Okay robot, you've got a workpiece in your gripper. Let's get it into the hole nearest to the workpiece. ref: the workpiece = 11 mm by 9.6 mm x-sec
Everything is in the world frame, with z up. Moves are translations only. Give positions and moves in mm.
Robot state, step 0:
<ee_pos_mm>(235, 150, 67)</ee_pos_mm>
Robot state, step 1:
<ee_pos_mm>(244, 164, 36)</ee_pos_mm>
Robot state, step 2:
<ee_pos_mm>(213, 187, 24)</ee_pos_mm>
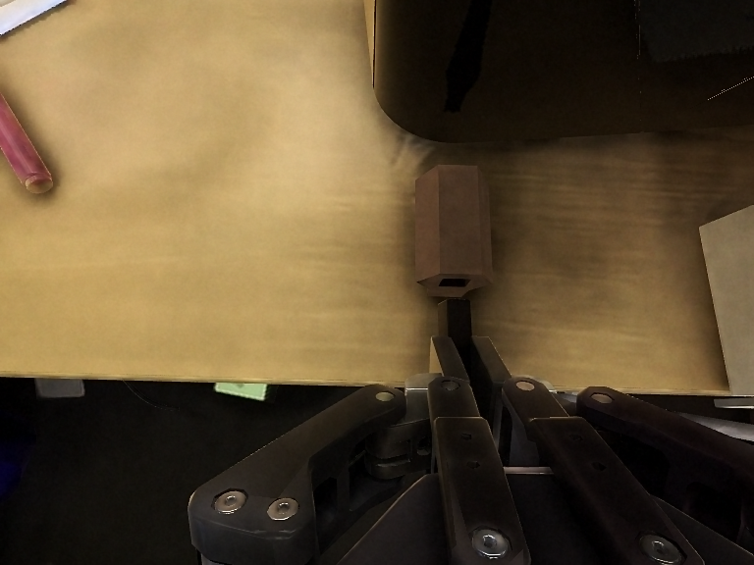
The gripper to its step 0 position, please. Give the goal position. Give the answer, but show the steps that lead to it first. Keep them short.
Now at (213, 187, 24)
Move by (22, -37, 43)
x: 213 + 22 = 235
y: 187 - 37 = 150
z: 24 + 43 = 67
=> (235, 150, 67)
